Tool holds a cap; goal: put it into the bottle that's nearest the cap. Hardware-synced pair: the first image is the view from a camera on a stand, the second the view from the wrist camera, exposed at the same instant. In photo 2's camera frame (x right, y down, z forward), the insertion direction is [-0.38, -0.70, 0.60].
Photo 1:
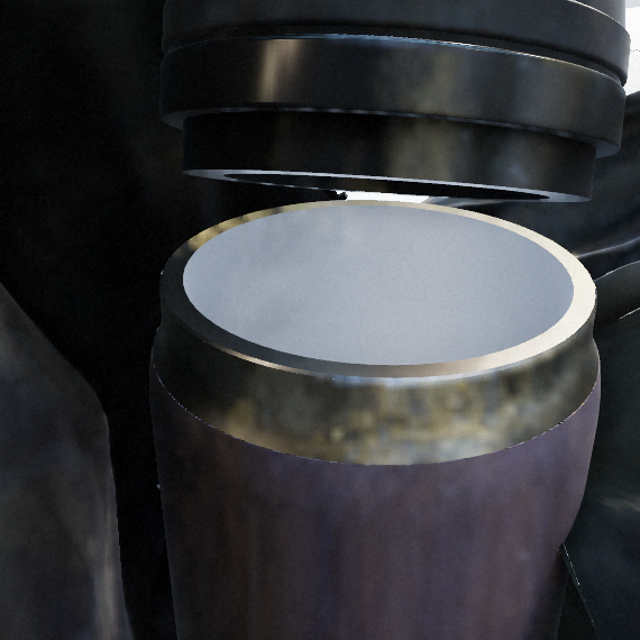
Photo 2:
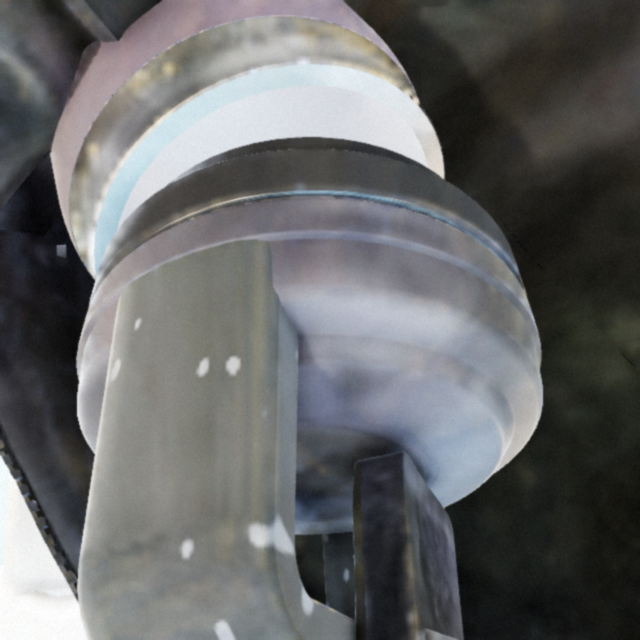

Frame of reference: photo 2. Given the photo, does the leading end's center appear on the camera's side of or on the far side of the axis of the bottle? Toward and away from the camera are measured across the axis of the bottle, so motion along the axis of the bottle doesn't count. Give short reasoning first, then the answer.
Photo 2: leading end at [308, 288], bottle at [283, 242]
Photo 1: leading end at [386, 187], bottle at [379, 270]
Let g be the gap along the axis, d the offset away from photo 2's camera, and s the offset to the right in photo 2
s ≈ 0.0 mm
In photo 2 it looks 10.4 mm out along the axis: 0.7 g + 0.71 d = 10.4
In photo 1 it looks 14.3 mm out along the axis: 0.92 g - 0.07 d - 0.39 s = 14.3
Solving: g = 15.5 mm, d = -0.6 mm
=> Camera's side

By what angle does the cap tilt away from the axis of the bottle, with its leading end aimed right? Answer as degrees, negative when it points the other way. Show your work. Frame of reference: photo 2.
Leading end at [308, 288]
50 mm back along its center line: [315, 544]
If it were straight, that would be at [432, 516]
The difference has a component of 115.4 px left
At about 6.82 px/mm, that's 115.4 / 6.82 = 16.9 mm
Its tail end leans asin(16.9 / 50) = 20° that way, so its leading end points right
=> 20
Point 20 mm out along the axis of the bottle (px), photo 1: [383, 162]
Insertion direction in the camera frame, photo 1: [-0.04, 0.87, 0.49]
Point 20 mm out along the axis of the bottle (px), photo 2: [318, 306]
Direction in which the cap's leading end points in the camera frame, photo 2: [-0.03, -0.78, 0.63]
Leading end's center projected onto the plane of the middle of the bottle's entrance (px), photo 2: [282, 240]
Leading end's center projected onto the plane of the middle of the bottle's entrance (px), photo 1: [383, 269]
